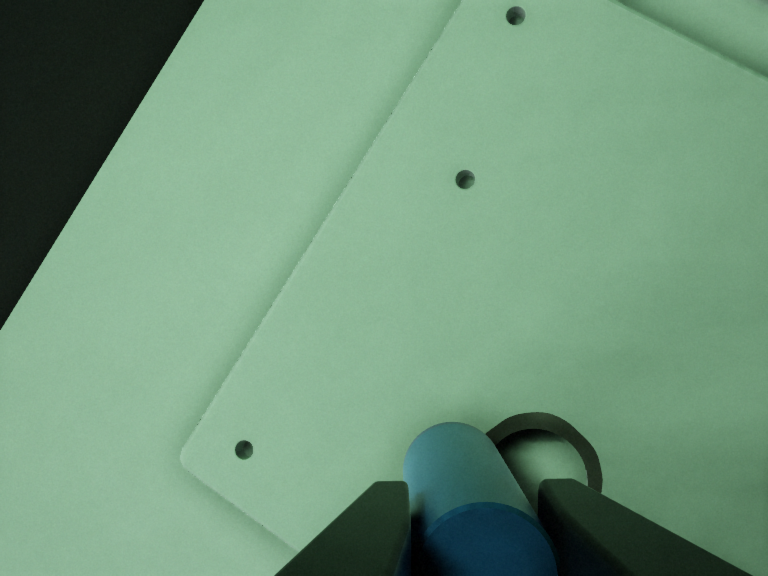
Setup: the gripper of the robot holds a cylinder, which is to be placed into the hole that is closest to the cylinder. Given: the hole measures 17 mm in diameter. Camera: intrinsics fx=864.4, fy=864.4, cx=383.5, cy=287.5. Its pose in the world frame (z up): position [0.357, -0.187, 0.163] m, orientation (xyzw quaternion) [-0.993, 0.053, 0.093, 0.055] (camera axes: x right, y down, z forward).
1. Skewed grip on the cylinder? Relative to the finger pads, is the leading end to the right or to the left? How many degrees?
0 degrees
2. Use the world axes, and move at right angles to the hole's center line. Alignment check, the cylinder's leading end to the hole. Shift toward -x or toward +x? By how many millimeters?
+x, 13 mm
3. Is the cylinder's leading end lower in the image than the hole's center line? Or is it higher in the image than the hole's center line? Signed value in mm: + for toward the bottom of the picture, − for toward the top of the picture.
-2
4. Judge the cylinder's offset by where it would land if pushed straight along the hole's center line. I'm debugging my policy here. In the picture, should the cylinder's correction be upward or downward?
Downward
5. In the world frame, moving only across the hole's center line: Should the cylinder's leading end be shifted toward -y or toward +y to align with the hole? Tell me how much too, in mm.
-y, 3 mm
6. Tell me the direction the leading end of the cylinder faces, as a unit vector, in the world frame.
[-0.17, 0.13, -0.98]
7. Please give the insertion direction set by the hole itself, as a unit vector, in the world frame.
[0.00, 0.00, -1.00]
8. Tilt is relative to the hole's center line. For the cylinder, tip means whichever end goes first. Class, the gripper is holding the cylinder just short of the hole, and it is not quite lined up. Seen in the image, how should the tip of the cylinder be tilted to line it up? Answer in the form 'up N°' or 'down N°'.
down 7°
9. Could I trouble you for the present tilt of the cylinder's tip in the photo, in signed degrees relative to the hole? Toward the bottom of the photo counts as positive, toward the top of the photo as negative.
-7°
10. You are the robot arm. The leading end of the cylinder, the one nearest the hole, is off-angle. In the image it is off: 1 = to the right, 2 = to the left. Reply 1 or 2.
2
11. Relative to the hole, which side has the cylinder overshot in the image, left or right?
Left
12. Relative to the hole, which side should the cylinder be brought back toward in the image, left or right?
Right
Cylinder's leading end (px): (452, 470)
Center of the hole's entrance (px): (534, 481)
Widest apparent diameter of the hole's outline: 108 px
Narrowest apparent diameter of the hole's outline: 102 px
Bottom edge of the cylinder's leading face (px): (452, 519)
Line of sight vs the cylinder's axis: 13 degrees
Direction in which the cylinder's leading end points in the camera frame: [0.01, -0.01, 1.00]
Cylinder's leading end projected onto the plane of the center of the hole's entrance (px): (456, 466)
